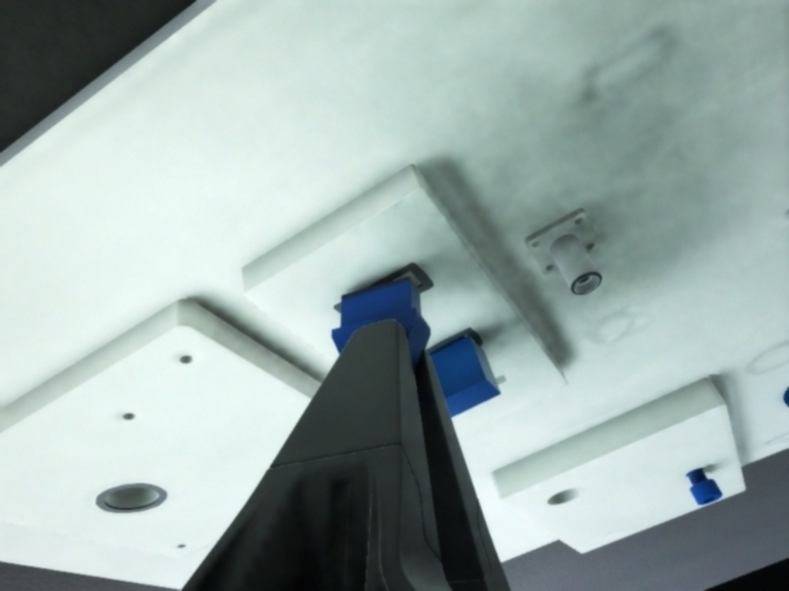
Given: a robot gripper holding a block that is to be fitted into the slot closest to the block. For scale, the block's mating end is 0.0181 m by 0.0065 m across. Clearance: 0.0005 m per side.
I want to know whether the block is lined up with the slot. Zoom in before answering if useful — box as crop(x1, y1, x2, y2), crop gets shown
crop(320, 200, 500, 380)
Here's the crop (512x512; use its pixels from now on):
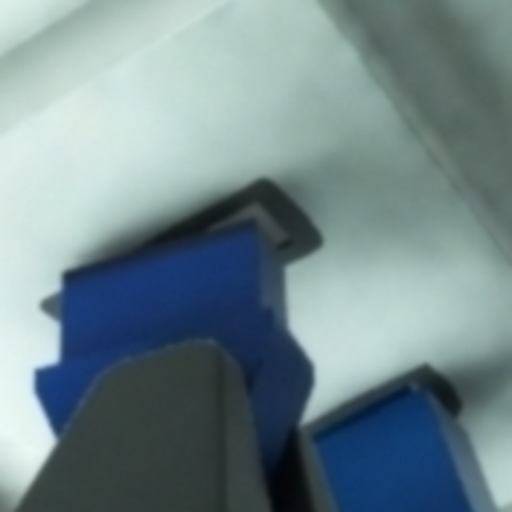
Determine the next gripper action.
Swing the block's tail end 12° to the right and 3° toward the viewer, pivoting on its leading end. Turn it 6° anticlockwise, as seen from its tail end. Move the block 1 mm to the right and 5 mm away from the viewer. Then push it straight in.
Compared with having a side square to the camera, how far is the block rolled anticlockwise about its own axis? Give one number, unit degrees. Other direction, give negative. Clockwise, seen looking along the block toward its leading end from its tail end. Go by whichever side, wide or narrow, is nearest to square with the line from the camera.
+24
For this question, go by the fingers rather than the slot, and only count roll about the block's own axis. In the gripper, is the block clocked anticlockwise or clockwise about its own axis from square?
Clockwise
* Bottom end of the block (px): [172, 265]
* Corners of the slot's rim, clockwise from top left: [73, 303], [257, 200], [296, 242], [117, 341]
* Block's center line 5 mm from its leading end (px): [173, 313]
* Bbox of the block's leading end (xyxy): [61, 217, 284, 310]
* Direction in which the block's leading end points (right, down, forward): [-0.03, -0.81, 0.58]
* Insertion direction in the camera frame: [-0.22, -0.74, 0.63]
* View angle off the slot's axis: 51°
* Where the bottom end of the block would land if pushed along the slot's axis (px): [164, 237]
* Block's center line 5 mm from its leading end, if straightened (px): [184, 309]
